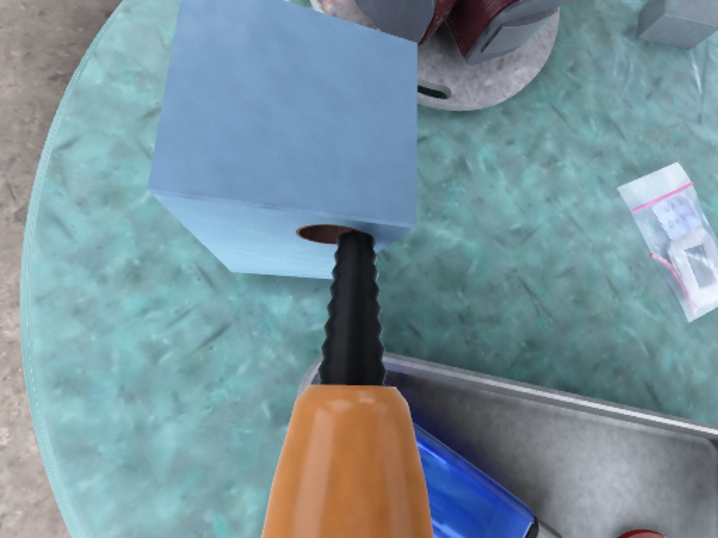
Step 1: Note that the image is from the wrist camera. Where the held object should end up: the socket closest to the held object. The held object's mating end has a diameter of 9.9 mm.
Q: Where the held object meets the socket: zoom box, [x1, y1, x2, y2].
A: [180, 140, 520, 480]
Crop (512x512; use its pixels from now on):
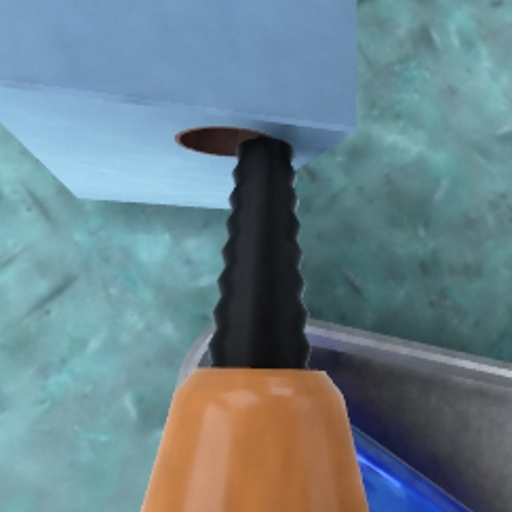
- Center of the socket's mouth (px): (227, 143)
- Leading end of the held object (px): (265, 148)
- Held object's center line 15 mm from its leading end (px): (261, 279)
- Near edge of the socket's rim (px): (226, 128)
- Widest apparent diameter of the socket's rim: 96 px
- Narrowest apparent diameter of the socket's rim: 27 px
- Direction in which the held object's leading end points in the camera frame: [0.02, -0.92, 0.39]
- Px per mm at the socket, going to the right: 8.3
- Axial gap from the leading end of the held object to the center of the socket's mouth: 1.1 mm
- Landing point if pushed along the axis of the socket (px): (265, 139)
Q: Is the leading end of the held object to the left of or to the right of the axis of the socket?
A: Right
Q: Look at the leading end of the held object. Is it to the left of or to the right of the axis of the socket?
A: Right
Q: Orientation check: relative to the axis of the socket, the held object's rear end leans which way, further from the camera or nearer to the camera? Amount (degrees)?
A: 13.1 deg nearer
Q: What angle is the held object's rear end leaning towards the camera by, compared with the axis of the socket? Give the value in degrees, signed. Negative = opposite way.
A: 13.1
